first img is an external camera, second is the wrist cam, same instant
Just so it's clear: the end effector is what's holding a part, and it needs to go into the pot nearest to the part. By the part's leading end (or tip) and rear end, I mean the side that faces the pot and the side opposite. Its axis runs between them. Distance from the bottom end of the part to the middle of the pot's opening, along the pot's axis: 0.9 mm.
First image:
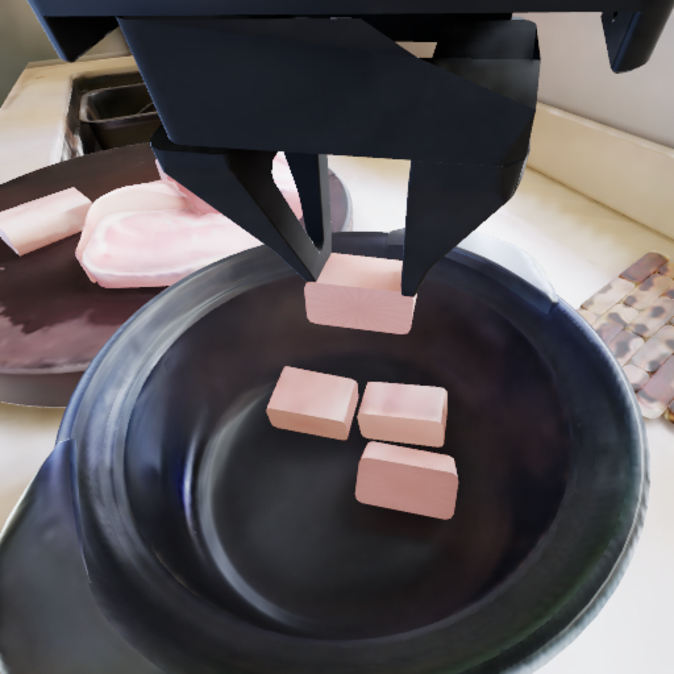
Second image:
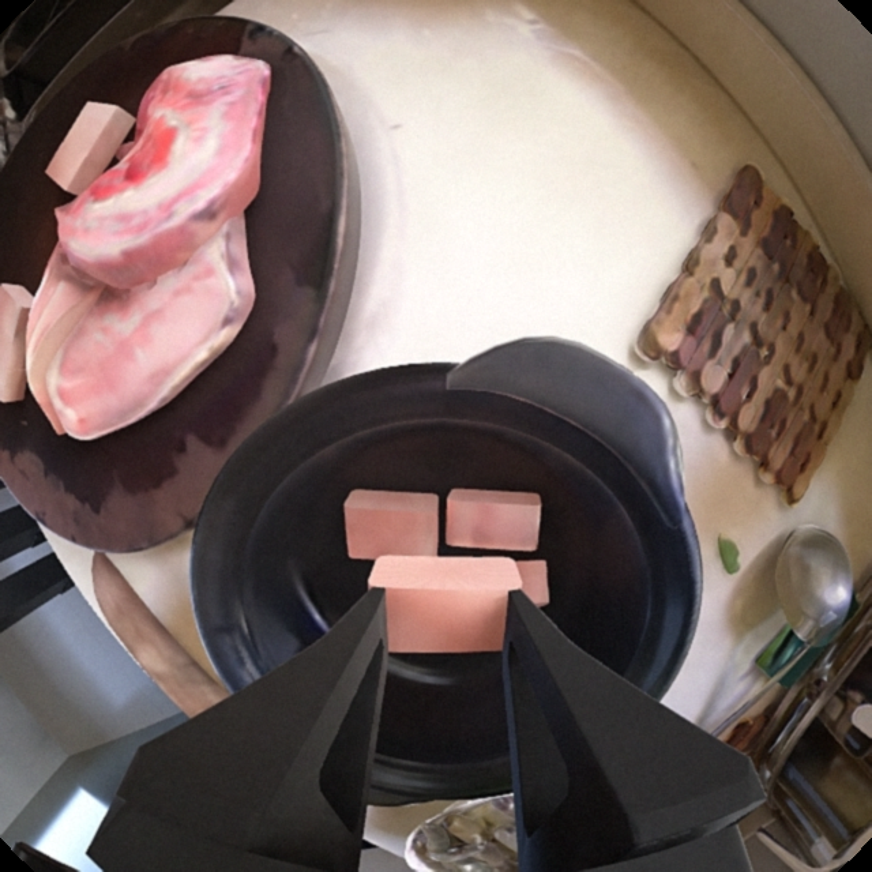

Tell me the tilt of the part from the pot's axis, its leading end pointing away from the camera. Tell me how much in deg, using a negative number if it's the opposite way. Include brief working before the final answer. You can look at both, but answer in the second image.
If it were straight, the part would be seen about 30° from end-on
It's seen about 29° from end-on
Its rear end leans 30 - 29 = 1° towards the camera, so its leading end points away from the camera
So: 1
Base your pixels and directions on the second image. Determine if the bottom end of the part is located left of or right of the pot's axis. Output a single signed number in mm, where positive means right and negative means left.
1.9
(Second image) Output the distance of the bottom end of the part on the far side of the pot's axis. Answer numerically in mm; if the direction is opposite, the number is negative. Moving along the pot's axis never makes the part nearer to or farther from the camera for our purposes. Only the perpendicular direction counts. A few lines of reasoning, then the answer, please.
The second image: leading end at (445, 587), pot at (436, 655)
The first image: leading end at (362, 312), pot at (338, 363)
Let g be the gap along the axis, d the offset away from the second image's camera, and s the offset to the right in the second image
s ≈ 1.9 mm
In the second image it looks -20.6 mm out along the axis: 0.64 g + 0.76 d - 0.01 s = -20.6
In the first image it looks 19.3 mm out along the axis: 0.68 g - 0.69 d - 0.24 s = 19.3
Solving: g = 0.8 mm, d = -27.8 mm
So: -27.8
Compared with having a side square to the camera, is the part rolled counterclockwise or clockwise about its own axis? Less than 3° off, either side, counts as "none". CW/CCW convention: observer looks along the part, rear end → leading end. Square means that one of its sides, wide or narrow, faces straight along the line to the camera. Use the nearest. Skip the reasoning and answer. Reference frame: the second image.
none
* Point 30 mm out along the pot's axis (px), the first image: (334, 295)
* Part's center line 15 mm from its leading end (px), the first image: (363, 280)
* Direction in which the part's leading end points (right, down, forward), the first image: [0.03, 0.74, 0.68]
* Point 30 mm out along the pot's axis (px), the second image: (431, 722)
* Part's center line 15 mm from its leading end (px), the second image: (444, 614)
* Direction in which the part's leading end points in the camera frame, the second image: [0.03, -0.14, 0.99]
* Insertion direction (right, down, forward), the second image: [0.04, -0.16, 0.99]
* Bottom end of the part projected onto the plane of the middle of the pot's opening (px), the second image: (445, 585)
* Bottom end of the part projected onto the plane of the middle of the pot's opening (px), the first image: (362, 314)
